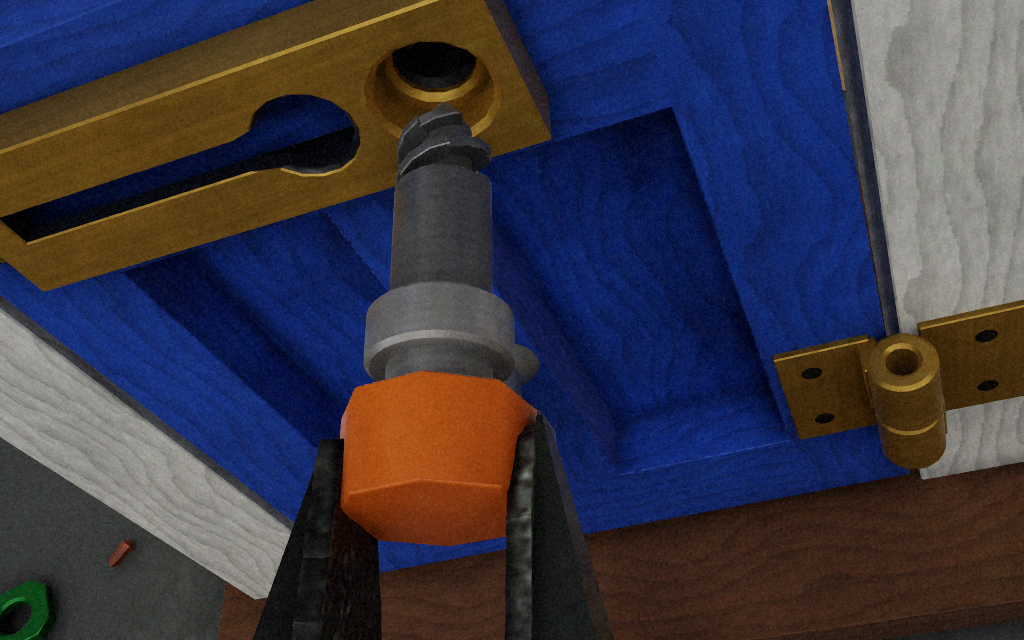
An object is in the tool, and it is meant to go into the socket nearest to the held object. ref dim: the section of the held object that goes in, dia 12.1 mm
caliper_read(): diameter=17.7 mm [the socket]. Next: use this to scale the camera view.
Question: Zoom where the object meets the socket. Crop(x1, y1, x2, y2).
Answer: crop(180, 0, 640, 460)
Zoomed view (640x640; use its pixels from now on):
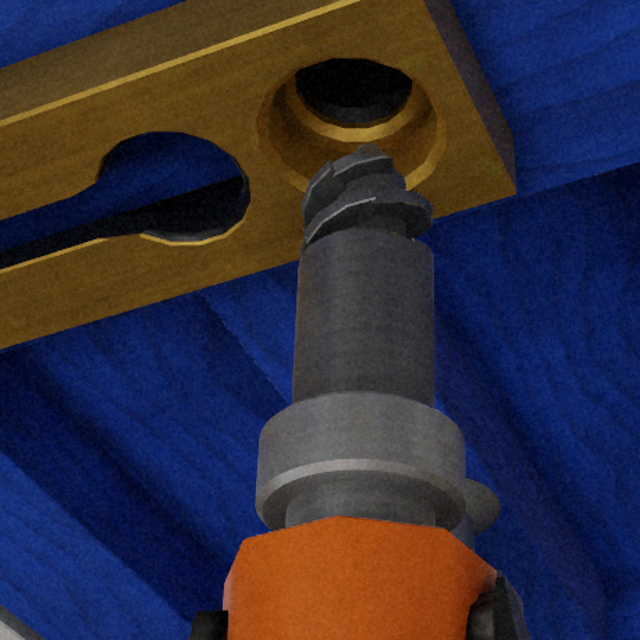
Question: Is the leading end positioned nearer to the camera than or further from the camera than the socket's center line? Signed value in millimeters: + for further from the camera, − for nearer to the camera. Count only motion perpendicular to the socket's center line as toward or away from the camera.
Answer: -9
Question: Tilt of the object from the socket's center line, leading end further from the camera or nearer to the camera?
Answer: nearer
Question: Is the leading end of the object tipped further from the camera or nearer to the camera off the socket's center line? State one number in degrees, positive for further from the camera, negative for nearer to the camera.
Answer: -8
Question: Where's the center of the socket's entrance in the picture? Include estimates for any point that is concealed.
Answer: [352, 131]
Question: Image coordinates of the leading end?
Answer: [369, 148]
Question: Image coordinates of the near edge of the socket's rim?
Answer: [353, 61]
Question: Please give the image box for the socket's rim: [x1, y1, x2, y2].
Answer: [265, 62, 437, 193]
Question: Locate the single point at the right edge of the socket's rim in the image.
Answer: [438, 135]
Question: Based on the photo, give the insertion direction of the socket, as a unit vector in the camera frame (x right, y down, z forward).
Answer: [-0.02, -0.80, 0.60]
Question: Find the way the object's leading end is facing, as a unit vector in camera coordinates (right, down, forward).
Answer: [-0.01, -0.87, 0.48]
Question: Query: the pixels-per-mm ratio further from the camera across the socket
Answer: 7.4
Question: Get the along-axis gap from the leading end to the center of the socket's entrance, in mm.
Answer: 13
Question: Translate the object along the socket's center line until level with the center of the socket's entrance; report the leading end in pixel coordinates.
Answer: [371, 57]
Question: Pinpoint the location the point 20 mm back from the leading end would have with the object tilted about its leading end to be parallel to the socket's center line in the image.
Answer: [365, 307]
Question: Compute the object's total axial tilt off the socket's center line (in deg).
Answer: 8
